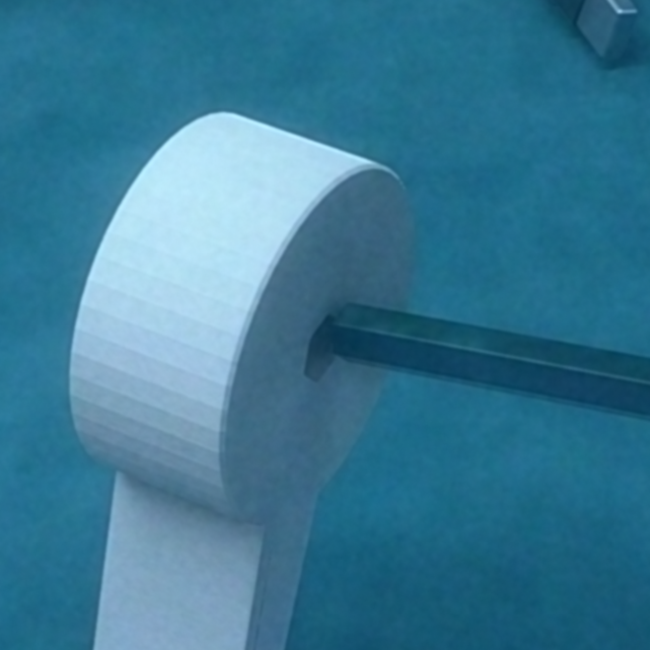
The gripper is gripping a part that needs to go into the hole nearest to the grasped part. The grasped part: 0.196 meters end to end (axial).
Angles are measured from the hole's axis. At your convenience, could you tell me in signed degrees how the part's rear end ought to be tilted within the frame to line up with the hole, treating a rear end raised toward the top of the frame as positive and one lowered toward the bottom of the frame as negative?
-8°

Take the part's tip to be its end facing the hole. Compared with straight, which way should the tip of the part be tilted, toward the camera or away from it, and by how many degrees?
Toward the camera, 10°

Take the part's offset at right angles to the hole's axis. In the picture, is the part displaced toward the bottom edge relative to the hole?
No

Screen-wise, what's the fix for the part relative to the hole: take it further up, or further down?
Take it further down on the screen.

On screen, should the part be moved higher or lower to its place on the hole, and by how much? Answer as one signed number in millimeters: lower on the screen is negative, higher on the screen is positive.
-3.1 mm
